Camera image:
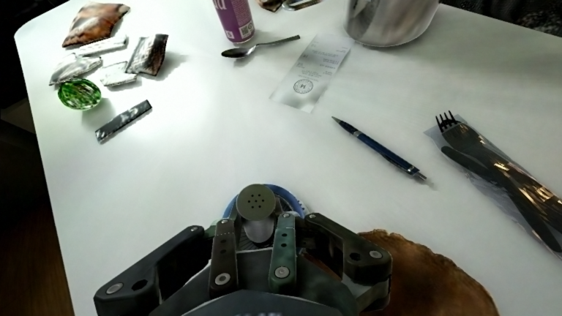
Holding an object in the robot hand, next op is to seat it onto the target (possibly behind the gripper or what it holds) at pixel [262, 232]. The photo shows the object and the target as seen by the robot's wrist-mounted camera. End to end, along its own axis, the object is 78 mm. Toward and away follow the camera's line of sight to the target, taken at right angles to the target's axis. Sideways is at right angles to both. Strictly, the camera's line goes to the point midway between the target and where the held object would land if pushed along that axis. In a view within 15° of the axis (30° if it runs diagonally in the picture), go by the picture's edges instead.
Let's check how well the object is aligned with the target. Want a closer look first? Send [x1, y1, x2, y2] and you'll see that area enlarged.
[180, 160, 290, 270]
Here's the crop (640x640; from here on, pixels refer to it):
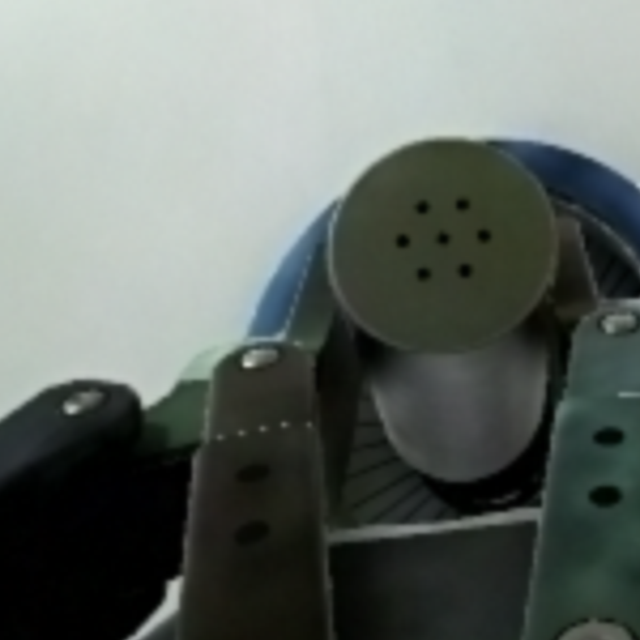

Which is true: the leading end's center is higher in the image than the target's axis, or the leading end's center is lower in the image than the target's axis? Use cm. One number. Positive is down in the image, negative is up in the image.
-0.26

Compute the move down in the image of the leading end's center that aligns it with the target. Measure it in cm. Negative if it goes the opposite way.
+0.26
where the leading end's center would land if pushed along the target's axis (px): [469, 397]

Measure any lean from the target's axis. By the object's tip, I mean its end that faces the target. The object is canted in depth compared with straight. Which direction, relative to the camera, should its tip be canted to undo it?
Toward the camera

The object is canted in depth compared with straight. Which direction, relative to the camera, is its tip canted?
Away from the camera
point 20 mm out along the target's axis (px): [455, 407]

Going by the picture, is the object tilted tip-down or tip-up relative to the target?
tip-down

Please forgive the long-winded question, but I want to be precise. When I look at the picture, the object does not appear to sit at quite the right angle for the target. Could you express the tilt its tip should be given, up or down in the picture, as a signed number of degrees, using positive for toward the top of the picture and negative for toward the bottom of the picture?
+12°

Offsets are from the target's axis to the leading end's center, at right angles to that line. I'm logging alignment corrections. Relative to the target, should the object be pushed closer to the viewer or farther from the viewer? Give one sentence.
It should be pushed closer to the viewer.

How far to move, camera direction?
4.1 mm toward the camera.
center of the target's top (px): [481, 419]
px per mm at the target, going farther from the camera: 5.0

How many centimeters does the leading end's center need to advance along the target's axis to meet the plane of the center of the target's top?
Hard to tell when looking along the axis: about 0.00 to 1.90 cm. A side view would help.
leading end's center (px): [462, 394]
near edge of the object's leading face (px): [535, 432]
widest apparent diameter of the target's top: 164 px
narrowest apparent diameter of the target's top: 146 px
